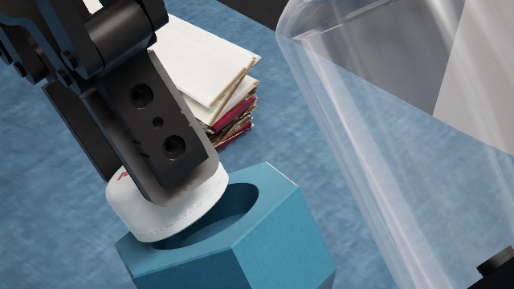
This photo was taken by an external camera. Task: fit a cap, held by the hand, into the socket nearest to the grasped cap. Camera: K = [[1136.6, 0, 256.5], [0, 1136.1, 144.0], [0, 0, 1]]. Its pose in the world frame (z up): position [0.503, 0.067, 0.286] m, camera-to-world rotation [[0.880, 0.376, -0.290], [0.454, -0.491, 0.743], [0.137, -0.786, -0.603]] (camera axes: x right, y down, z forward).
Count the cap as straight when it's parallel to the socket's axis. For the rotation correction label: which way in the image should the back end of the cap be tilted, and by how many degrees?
Right, 8°
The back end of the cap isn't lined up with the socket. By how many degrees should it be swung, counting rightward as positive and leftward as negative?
+8°
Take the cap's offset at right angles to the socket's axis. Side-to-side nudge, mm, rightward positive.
4.2 mm
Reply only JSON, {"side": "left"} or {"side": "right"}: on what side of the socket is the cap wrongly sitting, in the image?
{"side": "left"}
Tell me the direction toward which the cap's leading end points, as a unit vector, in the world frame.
[0.67, 0.09, -0.74]
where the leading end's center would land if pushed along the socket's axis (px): [187, 216]
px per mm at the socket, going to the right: 3.5
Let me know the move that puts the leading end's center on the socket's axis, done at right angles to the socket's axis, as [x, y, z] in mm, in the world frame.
[5.2, -0.8, 3.8]
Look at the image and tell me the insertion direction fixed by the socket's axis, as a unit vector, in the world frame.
[0.59, 0.00, -0.81]
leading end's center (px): [182, 207]
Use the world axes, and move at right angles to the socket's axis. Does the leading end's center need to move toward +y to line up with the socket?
no
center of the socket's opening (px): [202, 215]
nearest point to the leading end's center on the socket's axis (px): [198, 206]
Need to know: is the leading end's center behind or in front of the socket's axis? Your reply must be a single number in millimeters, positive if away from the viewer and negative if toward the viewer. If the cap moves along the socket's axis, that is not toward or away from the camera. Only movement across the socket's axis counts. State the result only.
5.0
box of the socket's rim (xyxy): [147, 182, 258, 249]
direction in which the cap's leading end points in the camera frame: [0.53, 0.79, 0.32]
